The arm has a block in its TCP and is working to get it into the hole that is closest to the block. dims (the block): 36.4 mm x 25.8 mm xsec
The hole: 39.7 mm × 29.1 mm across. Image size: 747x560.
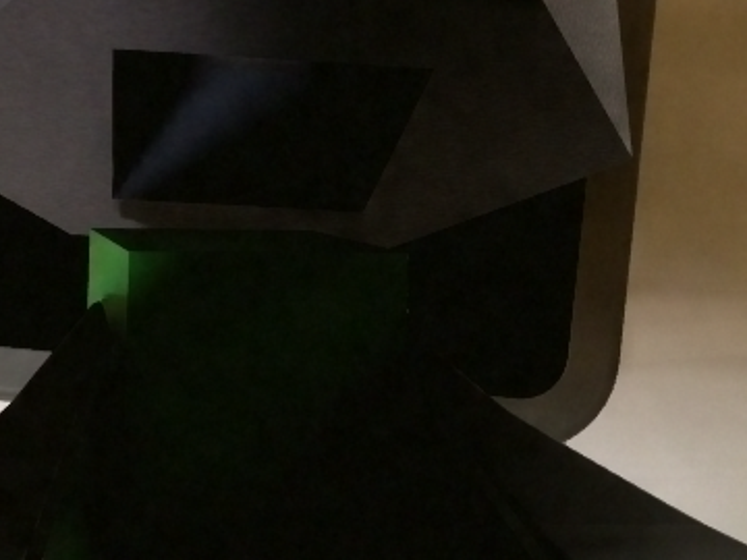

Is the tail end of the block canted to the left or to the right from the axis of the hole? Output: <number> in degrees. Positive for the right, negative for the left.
0
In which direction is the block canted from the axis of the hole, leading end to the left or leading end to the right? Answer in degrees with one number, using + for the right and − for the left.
0
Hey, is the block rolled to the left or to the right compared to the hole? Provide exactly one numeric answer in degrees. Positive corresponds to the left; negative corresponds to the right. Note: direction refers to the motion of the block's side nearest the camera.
-7
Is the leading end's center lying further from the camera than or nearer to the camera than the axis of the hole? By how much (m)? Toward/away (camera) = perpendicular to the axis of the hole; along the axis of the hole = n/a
0.004 m further
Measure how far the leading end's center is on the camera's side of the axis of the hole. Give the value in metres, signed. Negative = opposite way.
-0.004
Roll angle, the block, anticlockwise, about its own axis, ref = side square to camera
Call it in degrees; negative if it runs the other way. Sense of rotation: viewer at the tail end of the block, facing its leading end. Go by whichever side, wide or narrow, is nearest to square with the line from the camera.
-11
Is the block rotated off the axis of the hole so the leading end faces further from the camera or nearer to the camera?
nearer
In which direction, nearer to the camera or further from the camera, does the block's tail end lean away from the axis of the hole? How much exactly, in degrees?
22° further
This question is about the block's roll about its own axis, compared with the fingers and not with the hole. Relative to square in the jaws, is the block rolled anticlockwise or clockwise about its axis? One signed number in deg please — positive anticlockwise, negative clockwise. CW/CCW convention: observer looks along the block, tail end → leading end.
-9
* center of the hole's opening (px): (254, 141)
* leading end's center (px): (232, 239)
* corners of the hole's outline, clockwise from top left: (112, 48), (434, 68), (363, 212), (112, 198)
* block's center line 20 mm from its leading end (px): (228, 436)
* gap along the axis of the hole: 0.009 m
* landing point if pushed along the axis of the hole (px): (235, 155)
